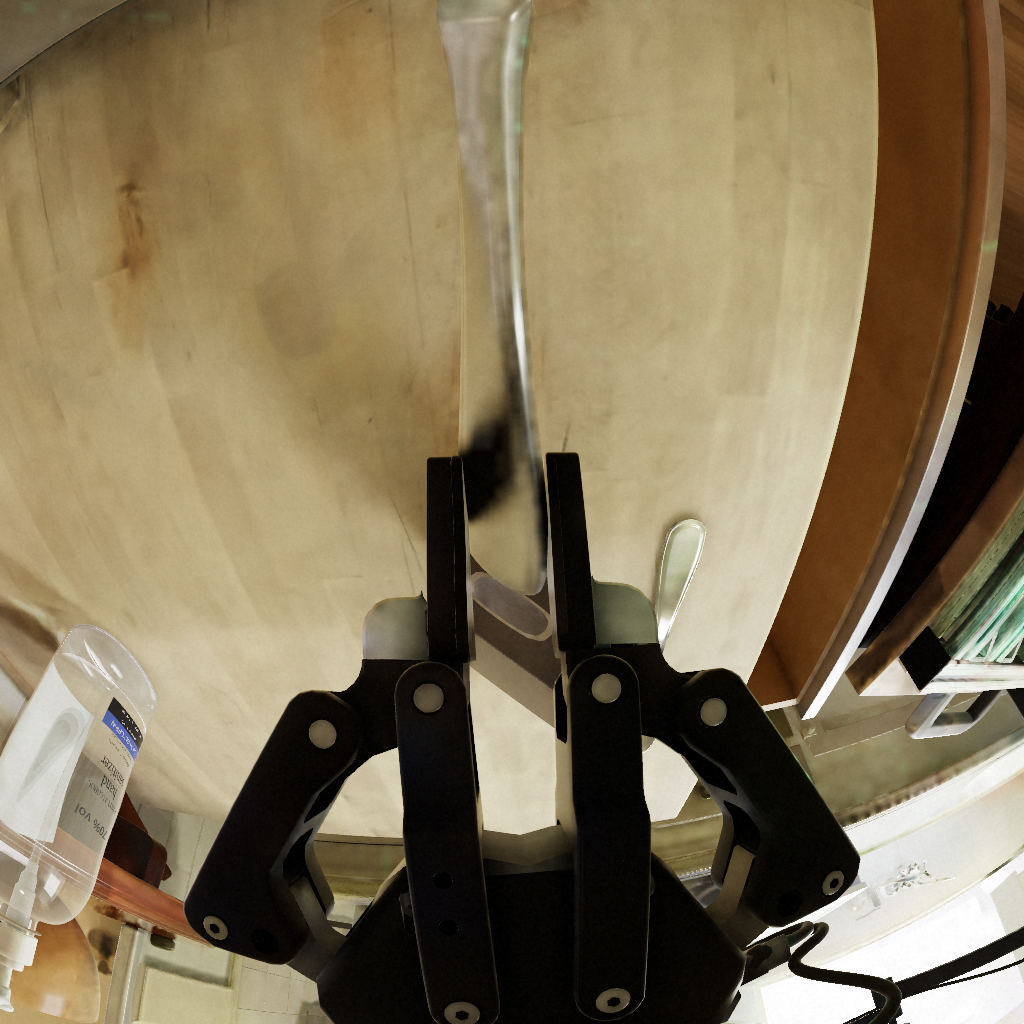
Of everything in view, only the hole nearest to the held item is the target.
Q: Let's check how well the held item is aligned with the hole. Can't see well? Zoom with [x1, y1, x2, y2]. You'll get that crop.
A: [250, 350, 720, 820]
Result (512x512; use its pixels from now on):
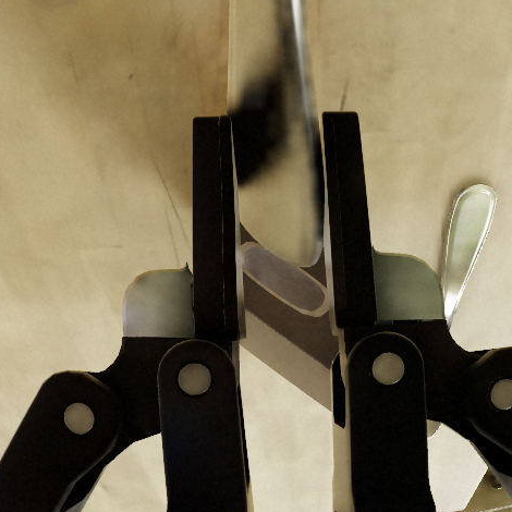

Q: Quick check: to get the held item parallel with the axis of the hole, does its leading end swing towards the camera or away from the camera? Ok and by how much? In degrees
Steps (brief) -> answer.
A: If it were straight, the held item would be seen about 27° from end-on
It's seen about 27° from end-on
Its back end leans 27 - 27 = 0°
Answer: 0 degrees

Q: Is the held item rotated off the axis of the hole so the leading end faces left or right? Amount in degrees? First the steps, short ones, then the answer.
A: Leading end at (278, 248)
50 mm back along its center line: (270, 103)
If it were straight, that would be at (264, 104)
The difference has a component of 6.1 px right
At about 6.28 px/mm, that's 6.1 / 6.28 = 1.0 mm
Its back end leans asin(1.0 / 50) = 1° that way, so its leading end points left
Answer: left, 1 degree

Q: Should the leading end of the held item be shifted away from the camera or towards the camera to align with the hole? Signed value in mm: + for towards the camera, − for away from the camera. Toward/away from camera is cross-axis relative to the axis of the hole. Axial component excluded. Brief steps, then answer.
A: Leading end at (278, 248), hole at (282, 278)
Gap along the axis ≈ 29.6 mm
Pushed straight in, it lands at (283, 296)
Its miss has a component of 18.7 px towards the camera
Scale that way ≈ 3.24 px/mm
Offset = 18.7 / 3.24 = 5.8 mm
Answer: -5.8
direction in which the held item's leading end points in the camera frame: [0.02, 0.57, 0.82]
